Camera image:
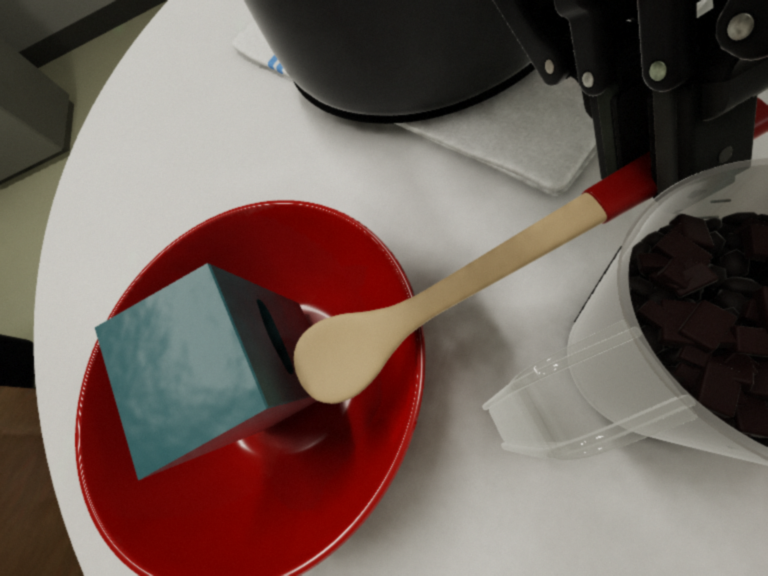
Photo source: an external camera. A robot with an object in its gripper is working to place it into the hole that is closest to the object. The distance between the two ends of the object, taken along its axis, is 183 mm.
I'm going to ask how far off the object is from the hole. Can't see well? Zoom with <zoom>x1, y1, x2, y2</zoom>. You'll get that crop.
<zoom>210, 110, 650, 550</zoom>
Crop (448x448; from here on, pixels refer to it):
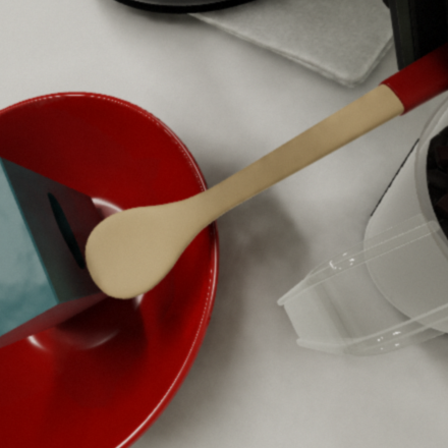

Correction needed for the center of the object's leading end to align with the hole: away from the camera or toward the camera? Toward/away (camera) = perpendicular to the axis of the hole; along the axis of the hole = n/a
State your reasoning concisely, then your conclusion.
Leading end at (91, 273), hole at (65, 229)
Gap along the axis ≈ 6.4 mm
Pushed straight in, it lands at (75, 282)
Its miss has a component of 16.4 px toward the camera
Scale that way ≈ 1.05 px/mm
Offset = 16.4 / 1.05 = 15.6 mm
Final answer: away

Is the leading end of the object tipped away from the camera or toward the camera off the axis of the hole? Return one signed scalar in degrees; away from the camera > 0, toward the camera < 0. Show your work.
If it were straight, the object would be seen about 70° from end-on
It's seen about 69° from end-on
Its tail end leans 70 - 69 = 1° toward the camera, so its leading end points away from the camera
Final answer: 1

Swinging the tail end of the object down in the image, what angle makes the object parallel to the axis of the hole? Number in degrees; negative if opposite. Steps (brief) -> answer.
Leading end at (91, 273)
50 mm back along its center line: (214, 202)
If it were straight, that would be at (216, 204)
The difference has a component of 2.8 px up in the image
At about 2.89 px/mm, that's 2.8 / 2.89 = 1.0 mm
Its tail end leans asin(1.0 / 50) = 1° that way, so its leading end points down in the image
Final answer: 1
